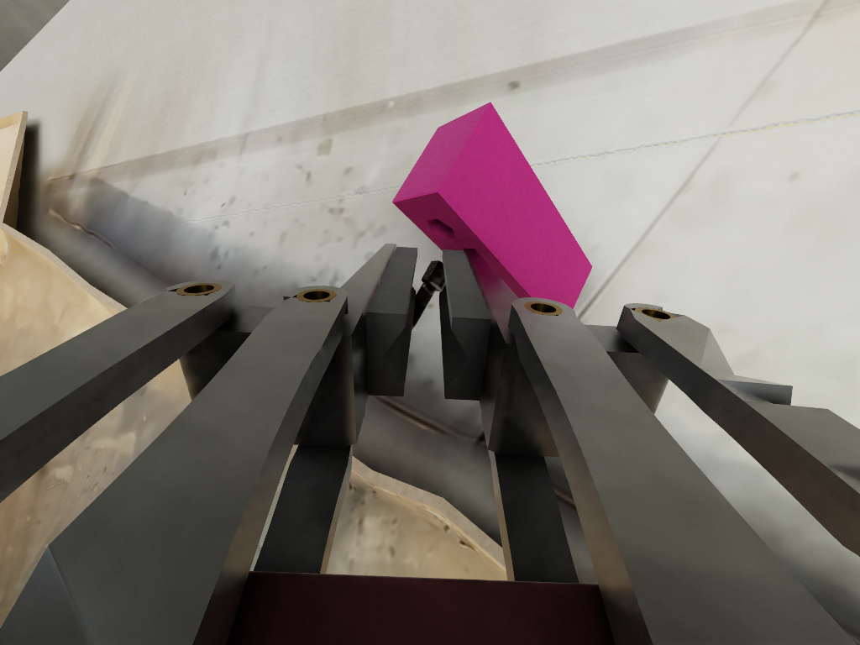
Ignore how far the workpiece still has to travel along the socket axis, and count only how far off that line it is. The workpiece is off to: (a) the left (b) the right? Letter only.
b

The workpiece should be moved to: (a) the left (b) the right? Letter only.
a

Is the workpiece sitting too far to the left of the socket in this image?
No

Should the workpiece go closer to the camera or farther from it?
Closer

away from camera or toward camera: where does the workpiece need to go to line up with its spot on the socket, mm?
toward camera, 1 mm
